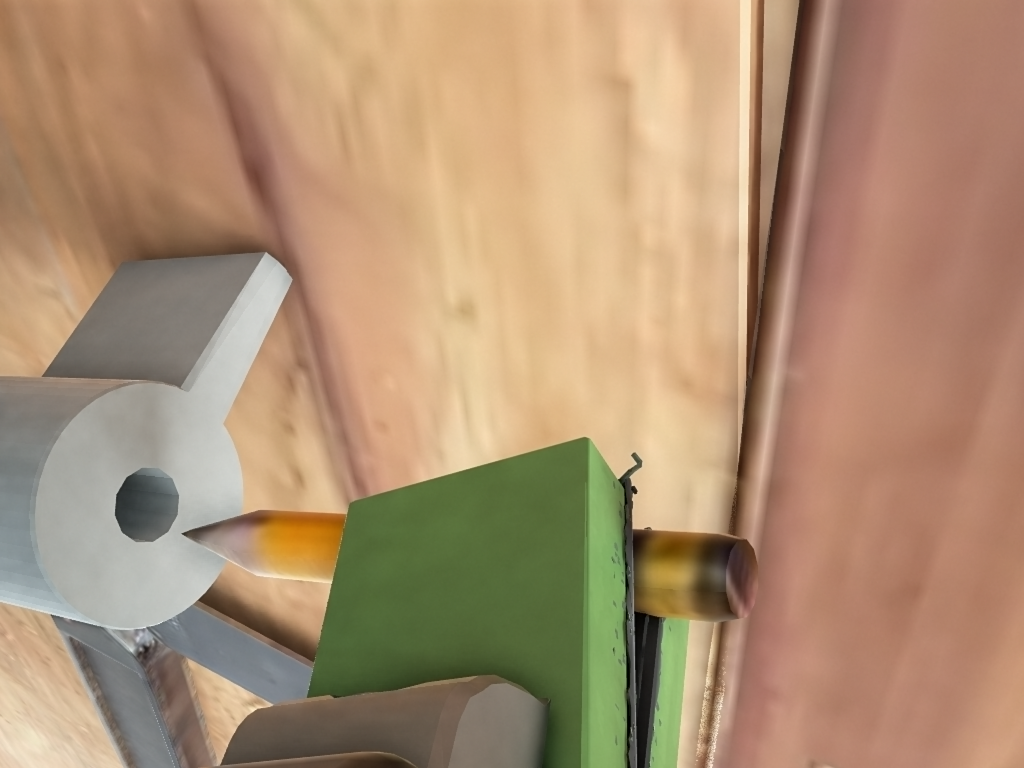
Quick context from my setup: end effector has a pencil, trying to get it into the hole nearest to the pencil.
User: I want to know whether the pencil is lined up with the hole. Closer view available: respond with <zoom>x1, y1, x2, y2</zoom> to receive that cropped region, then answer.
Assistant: <zoom>80, 370, 390, 680</zoom>
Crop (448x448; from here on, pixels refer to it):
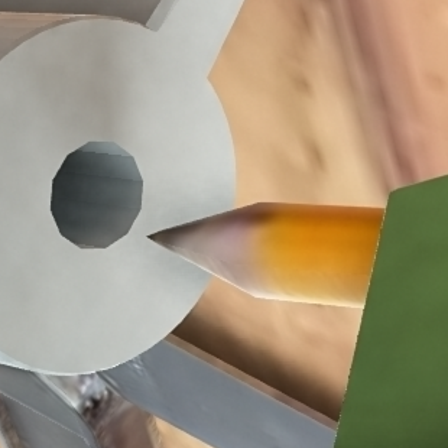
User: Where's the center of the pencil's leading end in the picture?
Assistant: [146, 236]
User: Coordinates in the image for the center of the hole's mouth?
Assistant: [97, 195]
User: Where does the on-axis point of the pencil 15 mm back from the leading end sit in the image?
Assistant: [282, 246]
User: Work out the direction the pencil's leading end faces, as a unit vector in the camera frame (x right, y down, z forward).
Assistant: [-0.82, 0.02, 0.57]
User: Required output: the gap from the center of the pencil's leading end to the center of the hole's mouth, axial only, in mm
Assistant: 4.3
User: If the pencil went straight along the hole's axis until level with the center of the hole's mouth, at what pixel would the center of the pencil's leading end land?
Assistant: [112, 231]
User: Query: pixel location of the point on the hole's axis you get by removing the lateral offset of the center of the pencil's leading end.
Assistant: [131, 199]
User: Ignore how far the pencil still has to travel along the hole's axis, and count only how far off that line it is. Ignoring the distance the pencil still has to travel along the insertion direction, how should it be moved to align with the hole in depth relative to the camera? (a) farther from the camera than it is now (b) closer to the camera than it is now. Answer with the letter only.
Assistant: b
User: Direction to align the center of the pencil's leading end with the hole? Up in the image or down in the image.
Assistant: Up
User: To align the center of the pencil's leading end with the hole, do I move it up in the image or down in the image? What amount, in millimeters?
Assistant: 2.7 mm up
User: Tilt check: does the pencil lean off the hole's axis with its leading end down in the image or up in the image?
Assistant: Down
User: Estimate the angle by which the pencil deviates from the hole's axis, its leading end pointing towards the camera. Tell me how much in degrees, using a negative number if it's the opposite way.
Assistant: 2
